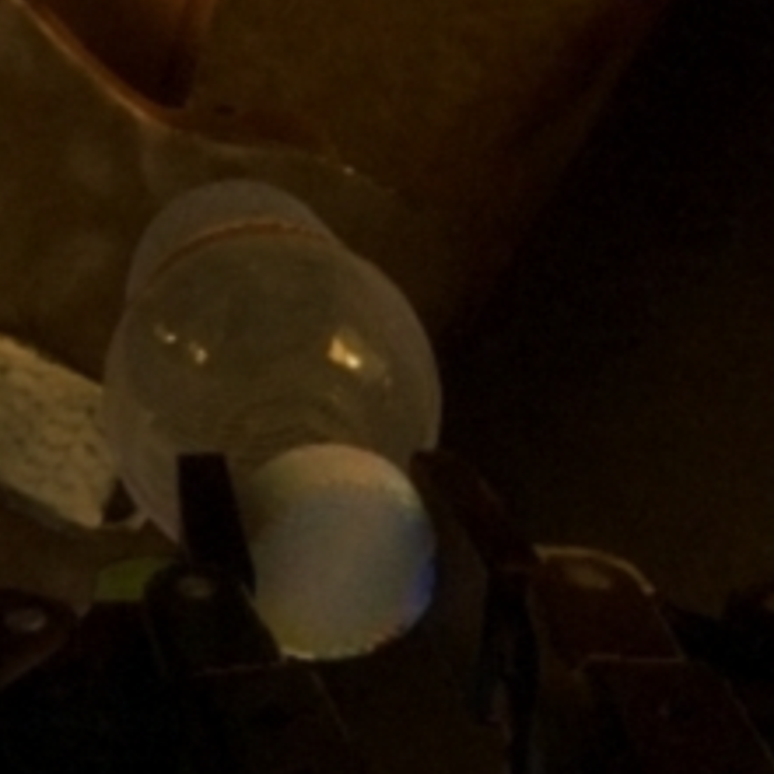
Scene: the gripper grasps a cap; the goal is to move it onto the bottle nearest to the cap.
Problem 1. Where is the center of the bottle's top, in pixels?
(292, 486)
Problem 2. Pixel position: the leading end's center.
(321, 535)
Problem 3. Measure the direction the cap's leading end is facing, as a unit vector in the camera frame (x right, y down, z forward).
[0.00, -0.40, 0.92]
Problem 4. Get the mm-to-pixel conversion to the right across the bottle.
6.4
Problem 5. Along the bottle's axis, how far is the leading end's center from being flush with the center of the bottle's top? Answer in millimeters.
20 mm
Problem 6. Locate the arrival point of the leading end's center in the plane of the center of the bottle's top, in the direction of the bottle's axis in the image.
(305, 486)
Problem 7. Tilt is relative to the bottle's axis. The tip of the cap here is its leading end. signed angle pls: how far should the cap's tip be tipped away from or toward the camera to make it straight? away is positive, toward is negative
+8.9°
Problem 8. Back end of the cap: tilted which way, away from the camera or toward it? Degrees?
Away from the camera, 8.9°
